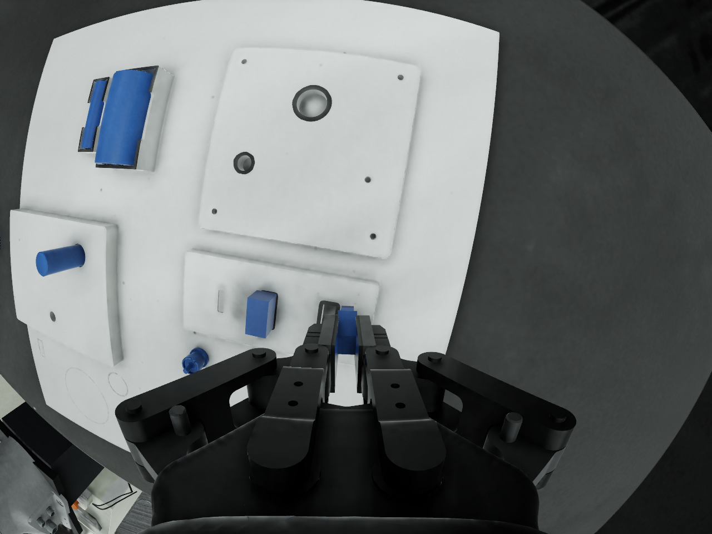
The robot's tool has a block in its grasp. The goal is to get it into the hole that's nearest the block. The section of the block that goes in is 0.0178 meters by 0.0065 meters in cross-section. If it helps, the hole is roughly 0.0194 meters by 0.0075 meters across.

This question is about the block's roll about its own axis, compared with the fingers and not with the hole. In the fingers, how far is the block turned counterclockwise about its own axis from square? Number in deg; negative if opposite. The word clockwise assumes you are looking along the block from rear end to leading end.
-1
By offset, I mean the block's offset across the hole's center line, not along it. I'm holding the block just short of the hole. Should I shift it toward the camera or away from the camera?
I should shift it away from the camera.
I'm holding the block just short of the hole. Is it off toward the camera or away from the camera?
It's off toward the camera.
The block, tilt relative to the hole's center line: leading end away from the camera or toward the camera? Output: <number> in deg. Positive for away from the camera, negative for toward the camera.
-4
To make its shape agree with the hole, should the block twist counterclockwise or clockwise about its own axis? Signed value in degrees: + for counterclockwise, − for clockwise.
-7
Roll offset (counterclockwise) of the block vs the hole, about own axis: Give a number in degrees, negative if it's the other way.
7
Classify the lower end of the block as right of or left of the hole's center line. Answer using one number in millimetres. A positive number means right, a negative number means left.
10.6
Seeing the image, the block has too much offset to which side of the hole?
The right
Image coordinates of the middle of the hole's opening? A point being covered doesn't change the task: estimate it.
(327,321)
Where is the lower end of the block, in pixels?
(347,321)
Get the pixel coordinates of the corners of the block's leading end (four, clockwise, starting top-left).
(341,305), (353,306), (352,336), (340,336)
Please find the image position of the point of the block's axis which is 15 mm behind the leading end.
(346,334)
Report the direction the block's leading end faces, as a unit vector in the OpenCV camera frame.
[-0.02, -0.26, 0.97]
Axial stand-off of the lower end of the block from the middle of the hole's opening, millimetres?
9.7 mm
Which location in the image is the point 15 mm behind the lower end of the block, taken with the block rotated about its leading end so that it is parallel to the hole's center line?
(345,332)
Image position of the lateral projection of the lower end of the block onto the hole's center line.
(325,327)
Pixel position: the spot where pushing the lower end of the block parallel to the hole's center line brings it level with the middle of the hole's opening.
(347,315)
